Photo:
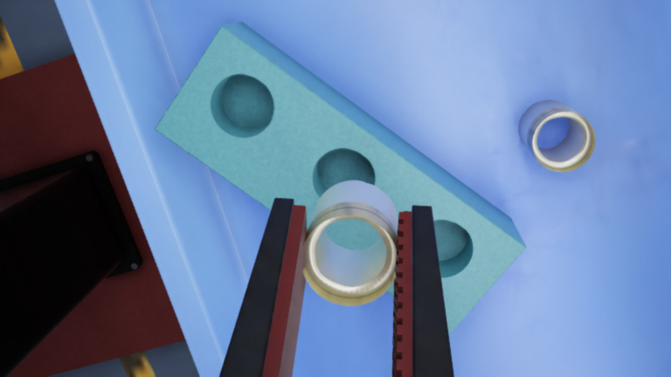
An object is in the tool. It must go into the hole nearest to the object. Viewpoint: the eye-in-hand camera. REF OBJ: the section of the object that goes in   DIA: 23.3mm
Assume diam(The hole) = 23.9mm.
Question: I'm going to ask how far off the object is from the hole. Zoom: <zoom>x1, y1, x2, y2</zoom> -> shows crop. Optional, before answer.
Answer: <zoom>240, 120, 480, 360</zoom>
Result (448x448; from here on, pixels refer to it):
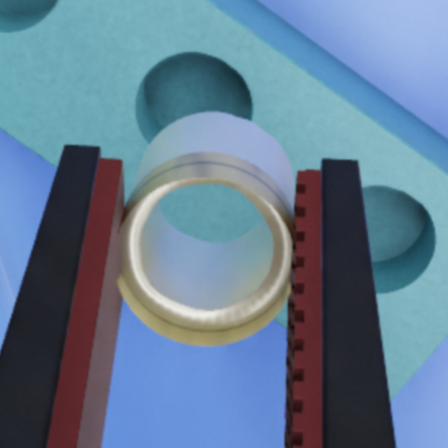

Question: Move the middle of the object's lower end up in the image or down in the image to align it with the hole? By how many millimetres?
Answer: Down, 7.2 mm

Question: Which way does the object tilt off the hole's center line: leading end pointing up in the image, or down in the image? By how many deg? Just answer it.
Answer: Up, 1 degree

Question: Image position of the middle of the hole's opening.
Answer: [193, 109]

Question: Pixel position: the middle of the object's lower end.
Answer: [215, 186]

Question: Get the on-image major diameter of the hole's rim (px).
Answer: 118 px

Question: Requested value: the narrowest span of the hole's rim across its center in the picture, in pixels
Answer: 112 px

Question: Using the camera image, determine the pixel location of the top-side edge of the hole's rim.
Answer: [193, 51]

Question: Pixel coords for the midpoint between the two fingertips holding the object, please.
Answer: [207, 232]

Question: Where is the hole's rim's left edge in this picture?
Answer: [134, 108]

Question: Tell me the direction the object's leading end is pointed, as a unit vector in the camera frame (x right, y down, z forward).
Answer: [0.07, -0.28, 0.96]

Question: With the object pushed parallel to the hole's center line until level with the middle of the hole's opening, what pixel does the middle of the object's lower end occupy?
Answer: [232, 75]

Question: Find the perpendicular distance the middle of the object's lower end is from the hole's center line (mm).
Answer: 10.6 mm
